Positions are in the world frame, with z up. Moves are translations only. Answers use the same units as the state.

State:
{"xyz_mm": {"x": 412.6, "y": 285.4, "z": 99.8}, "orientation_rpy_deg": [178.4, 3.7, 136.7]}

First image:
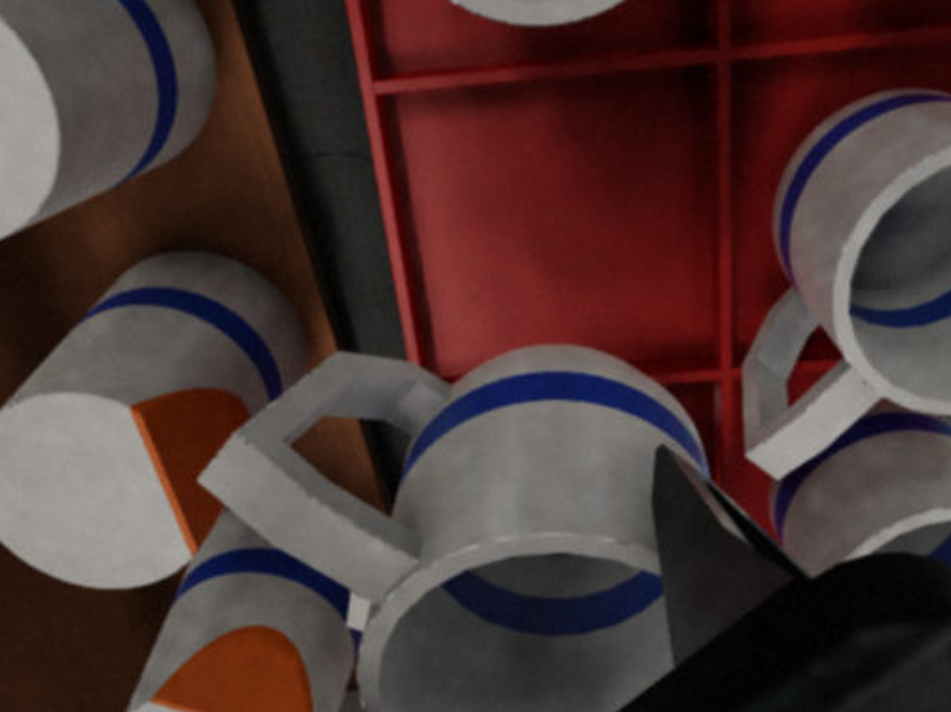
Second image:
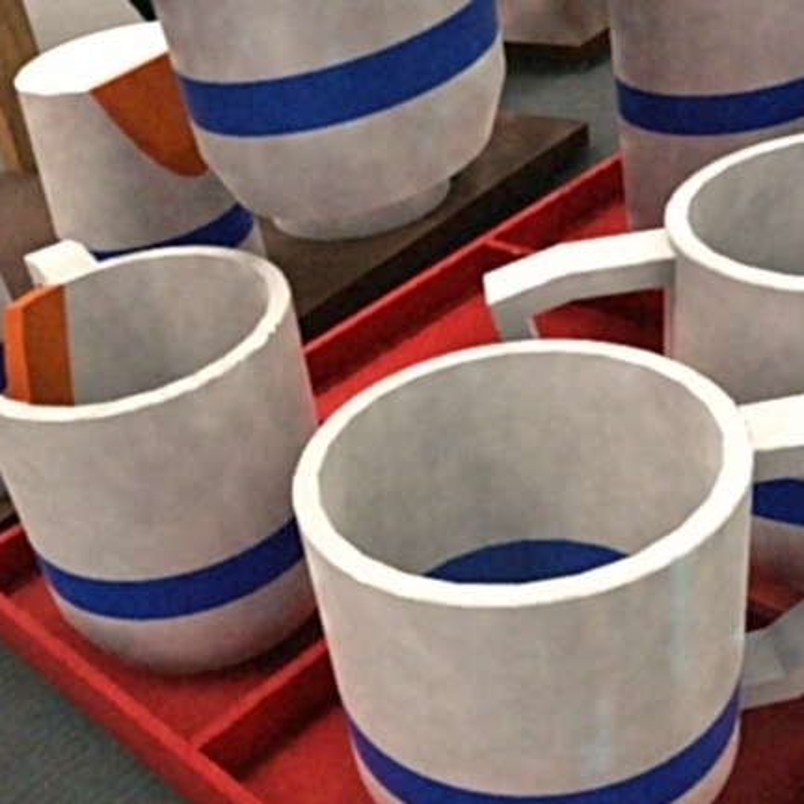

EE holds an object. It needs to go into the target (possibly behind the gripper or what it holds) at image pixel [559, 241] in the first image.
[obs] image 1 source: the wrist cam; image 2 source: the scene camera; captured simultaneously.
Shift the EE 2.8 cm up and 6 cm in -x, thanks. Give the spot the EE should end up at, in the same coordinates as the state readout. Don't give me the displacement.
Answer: {"x": 352.6, "y": 285.4, "z": 127.8}

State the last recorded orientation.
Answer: [178.4, 3.7, 136.7]
